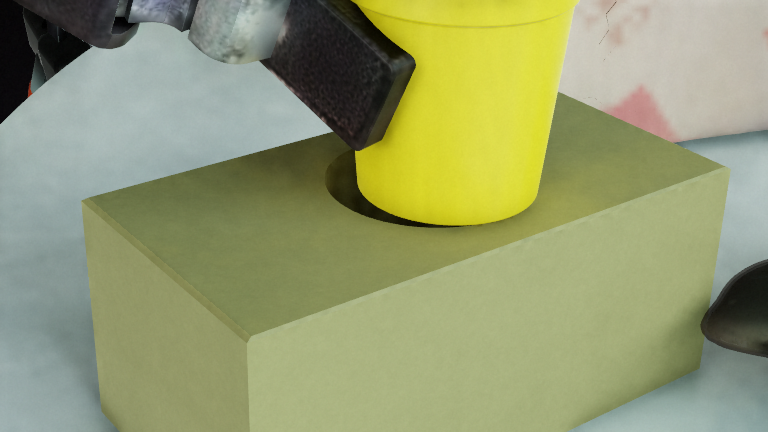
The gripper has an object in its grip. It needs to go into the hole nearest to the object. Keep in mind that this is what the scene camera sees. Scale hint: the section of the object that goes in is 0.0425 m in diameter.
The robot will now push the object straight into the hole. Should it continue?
No. Shift the object 3.6 mm to the left and 3.3 mm away from the viewer. Then slide it straight in.

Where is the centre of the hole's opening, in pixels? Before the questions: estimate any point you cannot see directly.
(429, 178)

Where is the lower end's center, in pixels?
(447, 184)

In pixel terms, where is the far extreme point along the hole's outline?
(432, 136)

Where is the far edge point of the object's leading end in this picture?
(448, 146)

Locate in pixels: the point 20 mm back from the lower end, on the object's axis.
(452, 92)

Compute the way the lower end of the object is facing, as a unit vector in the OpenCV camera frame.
[-0.03, 0.89, 0.46]

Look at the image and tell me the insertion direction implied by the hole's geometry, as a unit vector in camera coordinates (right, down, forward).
[-0.02, 0.89, 0.46]

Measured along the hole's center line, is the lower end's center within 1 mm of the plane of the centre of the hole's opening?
Yes

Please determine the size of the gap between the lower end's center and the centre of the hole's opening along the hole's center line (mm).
0.5

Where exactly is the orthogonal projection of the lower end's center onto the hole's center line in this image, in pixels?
(430, 176)

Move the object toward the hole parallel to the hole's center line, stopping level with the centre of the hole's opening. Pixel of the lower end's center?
(447, 186)

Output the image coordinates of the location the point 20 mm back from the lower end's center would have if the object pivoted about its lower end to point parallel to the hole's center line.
(451, 92)
